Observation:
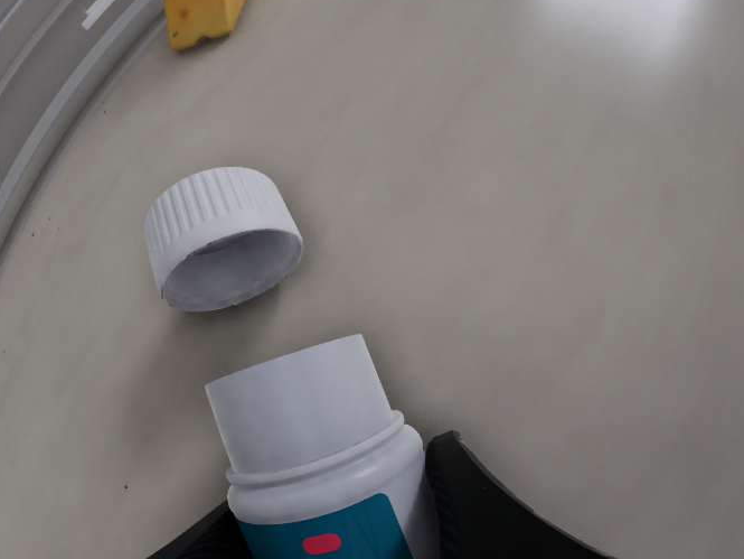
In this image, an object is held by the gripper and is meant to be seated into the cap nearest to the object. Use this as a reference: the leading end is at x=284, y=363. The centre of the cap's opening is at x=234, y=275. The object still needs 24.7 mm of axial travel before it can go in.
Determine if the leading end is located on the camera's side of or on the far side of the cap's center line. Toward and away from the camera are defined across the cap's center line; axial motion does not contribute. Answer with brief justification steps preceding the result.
Leading end at x=284, y=363, cap at x=234, y=275
Gap along the axis ≈ 24.7 mm
Pushed straight in, it lands at x=238, y=254
Its miss has a component of 18.2 px towards the camera
Scale that way ≈ 2.08 px/mm
Offset = 18.2 / 2.08 = 8.8 mm
Answer: Camera's side
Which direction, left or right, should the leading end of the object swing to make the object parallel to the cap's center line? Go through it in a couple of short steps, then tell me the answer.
Leading end at x=284, y=363
30 mm back along its center line: x=340, y=509
If it were straight, that would be at x=355, y=508
The difference has a component of 13.8 px left
At about 5.57 px/mm, that's 13.8 / 5.57 = 2.5 mm
Its tail end leans asin(2.5 / 30) = 5° that way, so its leading end points right
Answer: Left
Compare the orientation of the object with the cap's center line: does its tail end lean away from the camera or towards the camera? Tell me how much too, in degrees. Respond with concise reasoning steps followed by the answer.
If it were straight, the object would be seen about 80° from end-on
It's seen about 86° from end-on
Its tail end leans 86 - 80 = 6° away from the camera, so its leading end points towards the camera
Answer: 6° away
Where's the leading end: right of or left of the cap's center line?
Right
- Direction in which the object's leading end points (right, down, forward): [-0.34, -0.87, 0.35]
